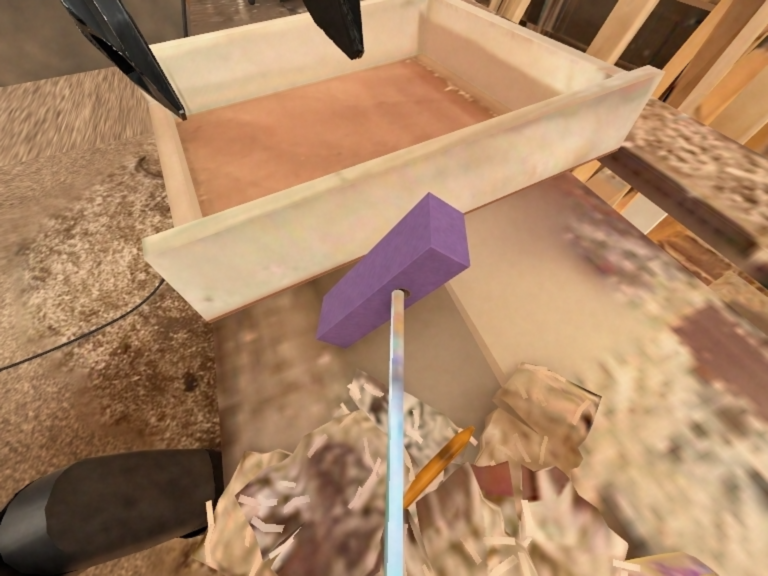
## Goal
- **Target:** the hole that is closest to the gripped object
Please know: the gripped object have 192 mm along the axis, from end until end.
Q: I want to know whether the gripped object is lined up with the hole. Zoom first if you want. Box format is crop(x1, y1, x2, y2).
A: crop(340, 250, 440, 350)
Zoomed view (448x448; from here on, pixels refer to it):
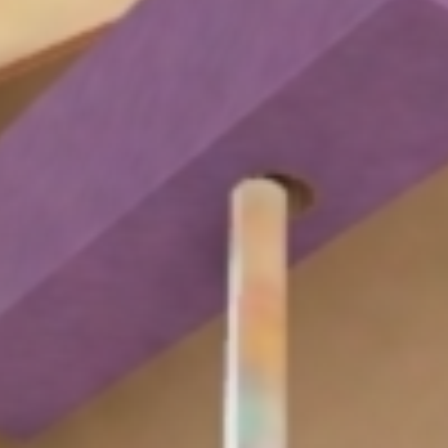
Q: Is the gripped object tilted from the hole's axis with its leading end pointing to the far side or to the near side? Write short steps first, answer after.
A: Leading end at [259, 186]
30 mm back along its center line: [255, 403]
If it were straight, that would be at [251, 422]
The difference has a component of 16.4 px to the near side
At about 4.12 px/mm, that's 16.4 / 4.12 = 4.0 mm
Its tail end leans asin(4.0 / 30) = 8° that way, so its leading end points to the far side
Answer: far side
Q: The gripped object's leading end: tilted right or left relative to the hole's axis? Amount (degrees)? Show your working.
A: Leading end at [259, 186]
30 mm back along its center line: [255, 403]
If it were straight, that would be at [251, 422]
The difference has a component of 3.8 px right
At about 9.59 px/mm, that's 3.8 / 9.59 = 0.4 mm
Its tail end leans asin(0.4 / 30) = 1° that way, so its leading end points left
Answer: left, 1°
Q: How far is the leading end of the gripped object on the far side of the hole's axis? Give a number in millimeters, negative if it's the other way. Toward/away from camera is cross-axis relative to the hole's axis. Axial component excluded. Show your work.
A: Leading end at [259, 186], hole at [274, 196]
Gap along the axis ≈ 0.6 mm
Pushed straight in, it lands at [259, 182]
Its miss has a component of 13.2 px to the near side
Scale that way ≈ 4.72 px/mm
Offset = 13.2 / 4.72 = 2.8 mm
Answer: -2.8
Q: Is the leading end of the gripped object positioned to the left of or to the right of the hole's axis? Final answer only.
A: left
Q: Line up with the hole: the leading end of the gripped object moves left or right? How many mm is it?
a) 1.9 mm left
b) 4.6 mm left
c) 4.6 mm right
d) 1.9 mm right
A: d
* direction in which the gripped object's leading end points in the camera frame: [0.04, -0.74, 0.67]
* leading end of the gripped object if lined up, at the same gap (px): [274, 200]
